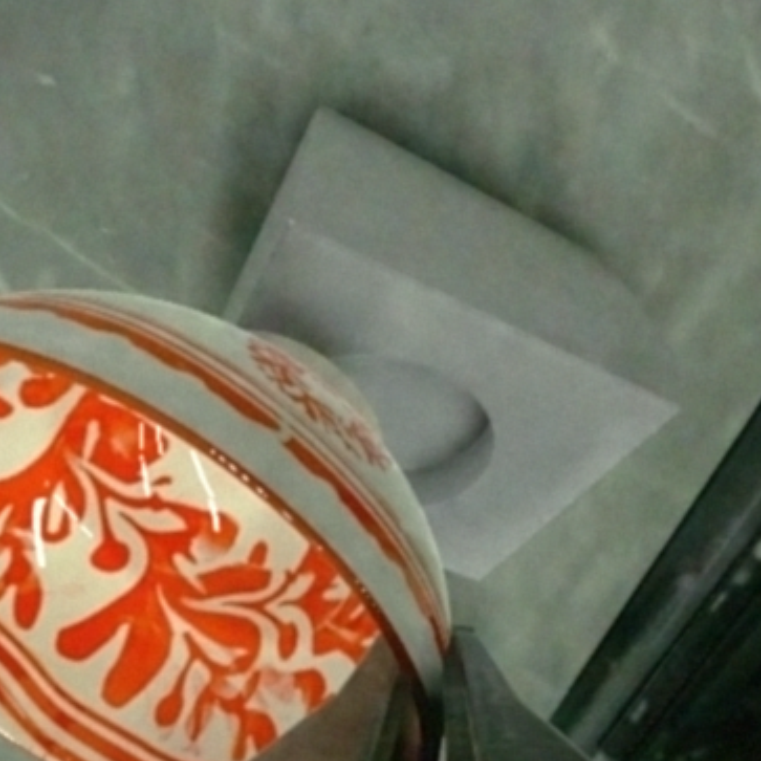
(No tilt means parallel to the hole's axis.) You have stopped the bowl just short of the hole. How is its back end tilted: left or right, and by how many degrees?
Left, 19°

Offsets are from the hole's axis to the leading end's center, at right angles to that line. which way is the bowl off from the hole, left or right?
left

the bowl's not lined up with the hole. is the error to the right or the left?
to the left

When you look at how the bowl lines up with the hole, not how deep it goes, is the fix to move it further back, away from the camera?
Yes

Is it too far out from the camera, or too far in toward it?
Too far in toward the camera, 8.7 mm.

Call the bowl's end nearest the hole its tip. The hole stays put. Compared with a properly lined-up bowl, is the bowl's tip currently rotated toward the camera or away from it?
The tip is rotated 8° away from the camera.

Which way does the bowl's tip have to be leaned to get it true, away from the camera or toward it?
Toward

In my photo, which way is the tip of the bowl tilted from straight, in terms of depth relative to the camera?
Away from the camera
